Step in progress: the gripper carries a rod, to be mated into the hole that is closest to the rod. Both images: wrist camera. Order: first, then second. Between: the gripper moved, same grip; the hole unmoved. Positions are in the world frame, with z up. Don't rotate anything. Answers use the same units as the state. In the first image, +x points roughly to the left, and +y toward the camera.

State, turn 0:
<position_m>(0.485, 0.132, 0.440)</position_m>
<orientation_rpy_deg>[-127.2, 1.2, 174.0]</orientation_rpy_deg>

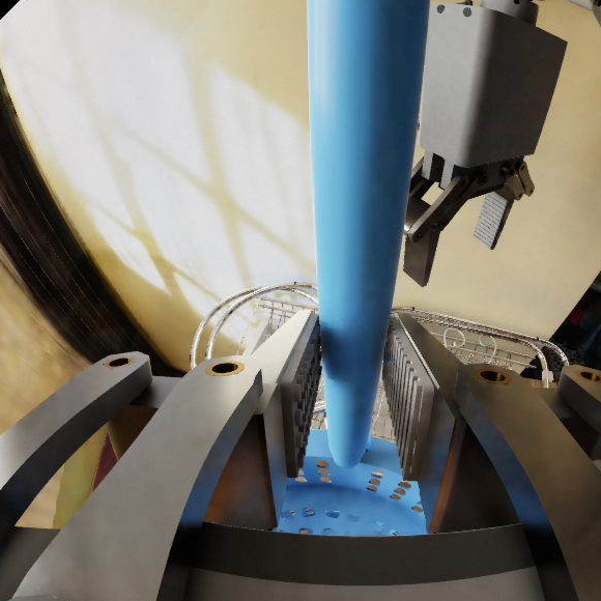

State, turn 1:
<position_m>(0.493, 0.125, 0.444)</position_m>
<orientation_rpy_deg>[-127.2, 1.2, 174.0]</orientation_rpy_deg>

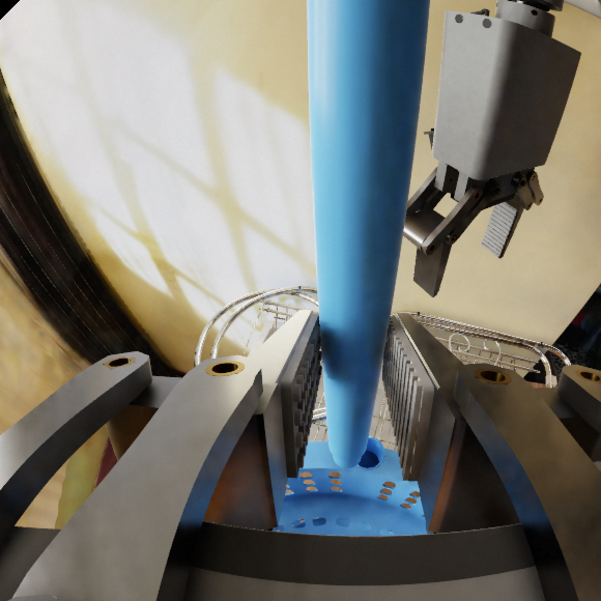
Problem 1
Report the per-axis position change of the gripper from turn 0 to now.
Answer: (0.008, -0.007, 0.004)
